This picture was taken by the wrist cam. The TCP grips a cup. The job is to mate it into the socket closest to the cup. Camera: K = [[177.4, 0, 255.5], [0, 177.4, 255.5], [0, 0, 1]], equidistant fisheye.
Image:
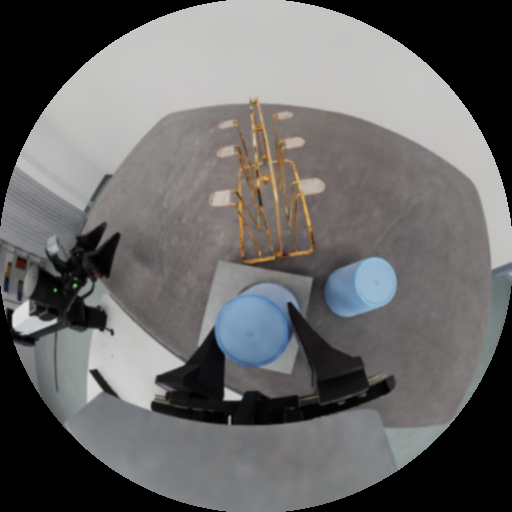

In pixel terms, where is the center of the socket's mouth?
(262, 312)
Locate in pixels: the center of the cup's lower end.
(267, 314)
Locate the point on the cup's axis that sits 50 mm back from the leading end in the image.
(261, 320)
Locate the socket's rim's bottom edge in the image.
(262, 343)
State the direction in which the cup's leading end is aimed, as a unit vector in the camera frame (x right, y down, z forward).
[0.18, 0.20, 0.96]
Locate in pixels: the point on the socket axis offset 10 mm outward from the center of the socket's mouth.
(261, 312)
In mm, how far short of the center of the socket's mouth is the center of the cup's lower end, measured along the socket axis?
Hard to tell from nearly end-on: roughly 3 to 29 mm. A side view would help.
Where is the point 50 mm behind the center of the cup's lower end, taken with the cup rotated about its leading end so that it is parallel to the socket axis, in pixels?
(261, 316)
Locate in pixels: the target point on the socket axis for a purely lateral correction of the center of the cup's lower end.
(261, 312)
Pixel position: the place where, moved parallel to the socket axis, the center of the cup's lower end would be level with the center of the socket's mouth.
(268, 314)
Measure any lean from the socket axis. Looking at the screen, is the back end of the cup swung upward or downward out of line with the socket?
downward
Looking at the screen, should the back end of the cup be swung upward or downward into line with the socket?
upward
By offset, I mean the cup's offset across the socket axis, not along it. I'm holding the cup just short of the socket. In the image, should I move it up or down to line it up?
up
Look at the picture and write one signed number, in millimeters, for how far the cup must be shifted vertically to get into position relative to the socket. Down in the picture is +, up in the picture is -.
-2.6 mm
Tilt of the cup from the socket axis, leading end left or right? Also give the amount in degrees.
0 degrees
